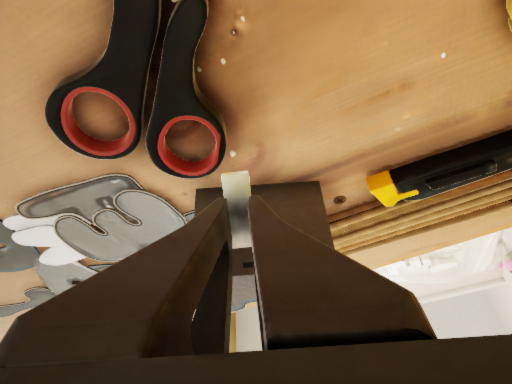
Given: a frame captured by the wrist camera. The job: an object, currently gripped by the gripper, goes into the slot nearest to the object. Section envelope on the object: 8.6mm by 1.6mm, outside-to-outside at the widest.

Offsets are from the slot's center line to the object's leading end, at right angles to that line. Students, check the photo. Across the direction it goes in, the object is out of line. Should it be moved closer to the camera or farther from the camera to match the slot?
Farther
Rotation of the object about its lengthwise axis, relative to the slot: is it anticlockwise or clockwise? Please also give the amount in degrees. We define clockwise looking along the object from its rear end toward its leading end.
Clockwise, 1°
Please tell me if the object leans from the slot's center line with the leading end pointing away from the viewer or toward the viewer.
Toward
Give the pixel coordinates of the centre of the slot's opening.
(254, 264)
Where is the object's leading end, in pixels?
(243, 246)
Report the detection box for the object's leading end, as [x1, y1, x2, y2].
[231, 243, 256, 249]
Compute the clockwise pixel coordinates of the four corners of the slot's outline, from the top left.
(242, 262), (265, 261), (266, 266), (243, 267)
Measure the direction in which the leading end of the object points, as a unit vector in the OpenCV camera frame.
[0.08, 0.81, 0.58]
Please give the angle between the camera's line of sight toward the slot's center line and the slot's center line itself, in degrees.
30°
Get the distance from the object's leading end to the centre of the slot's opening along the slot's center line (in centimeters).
2.67 cm
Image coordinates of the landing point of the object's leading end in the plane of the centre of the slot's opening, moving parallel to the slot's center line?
(247, 283)
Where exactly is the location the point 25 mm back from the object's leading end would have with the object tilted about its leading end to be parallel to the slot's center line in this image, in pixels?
(238, 199)
